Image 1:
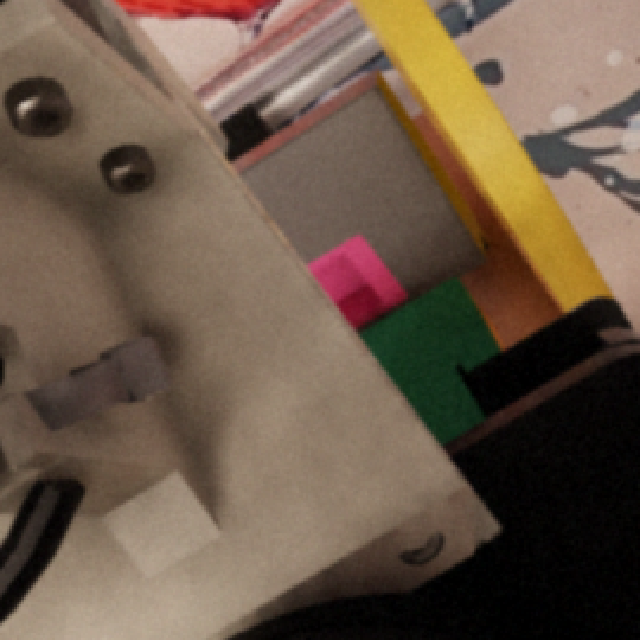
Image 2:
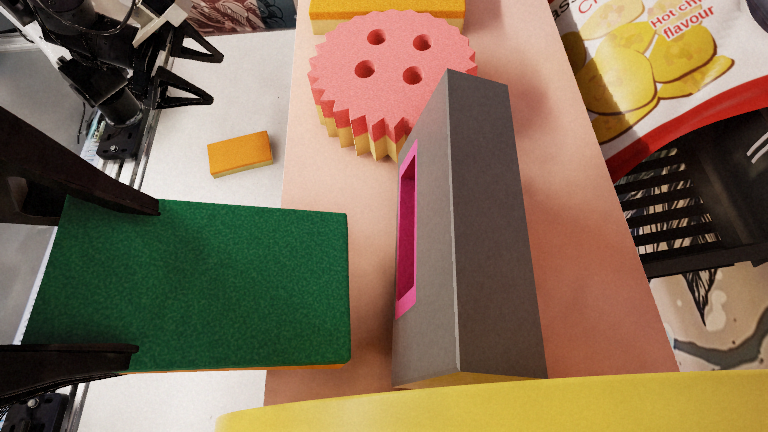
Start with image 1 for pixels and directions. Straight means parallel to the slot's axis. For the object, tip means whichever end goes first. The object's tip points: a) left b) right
a

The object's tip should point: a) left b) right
b

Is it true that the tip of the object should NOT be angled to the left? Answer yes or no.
yes

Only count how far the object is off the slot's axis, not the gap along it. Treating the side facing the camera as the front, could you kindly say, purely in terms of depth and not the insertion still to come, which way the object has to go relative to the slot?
Toward the back

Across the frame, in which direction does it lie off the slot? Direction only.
right

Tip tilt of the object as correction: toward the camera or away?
As correction, the tip should be tilted 5° toward the camera.

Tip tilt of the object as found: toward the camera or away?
As found, the tip is tilted 5° away from the camera.
